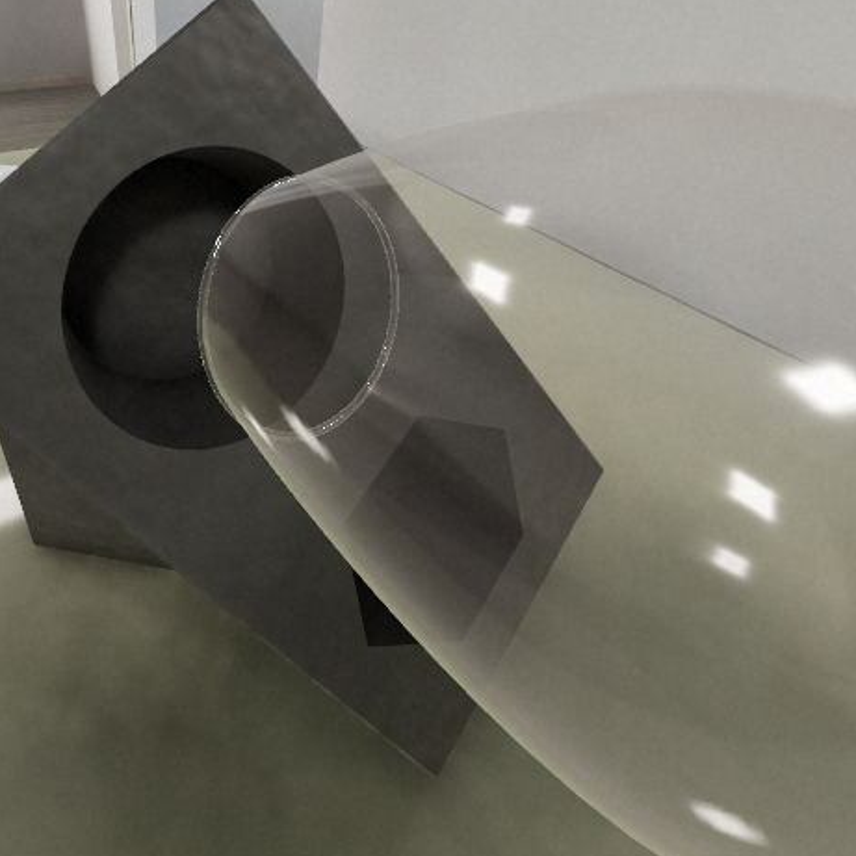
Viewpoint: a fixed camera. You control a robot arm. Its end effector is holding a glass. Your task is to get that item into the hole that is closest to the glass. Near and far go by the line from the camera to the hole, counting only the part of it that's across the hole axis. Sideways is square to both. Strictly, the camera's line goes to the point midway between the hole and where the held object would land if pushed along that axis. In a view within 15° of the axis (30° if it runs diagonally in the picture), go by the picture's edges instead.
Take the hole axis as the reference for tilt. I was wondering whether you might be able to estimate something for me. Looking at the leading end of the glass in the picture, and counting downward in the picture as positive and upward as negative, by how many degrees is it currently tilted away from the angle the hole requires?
+6°
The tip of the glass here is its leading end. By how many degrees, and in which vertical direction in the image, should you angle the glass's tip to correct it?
6° up
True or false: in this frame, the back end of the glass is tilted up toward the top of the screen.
True
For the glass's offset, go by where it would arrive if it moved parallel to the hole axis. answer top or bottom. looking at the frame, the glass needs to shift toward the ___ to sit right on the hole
bottom
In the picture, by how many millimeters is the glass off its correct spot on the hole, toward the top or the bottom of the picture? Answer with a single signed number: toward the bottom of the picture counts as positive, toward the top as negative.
-6 mm
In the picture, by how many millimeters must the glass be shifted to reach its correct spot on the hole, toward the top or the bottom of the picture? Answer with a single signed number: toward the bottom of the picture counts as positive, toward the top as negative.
+6 mm
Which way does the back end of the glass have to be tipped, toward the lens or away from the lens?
Toward the lens
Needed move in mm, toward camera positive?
12 mm
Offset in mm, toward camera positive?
-12 mm
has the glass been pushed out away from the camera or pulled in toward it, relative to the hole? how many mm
pushed out away from the camera, 12 mm
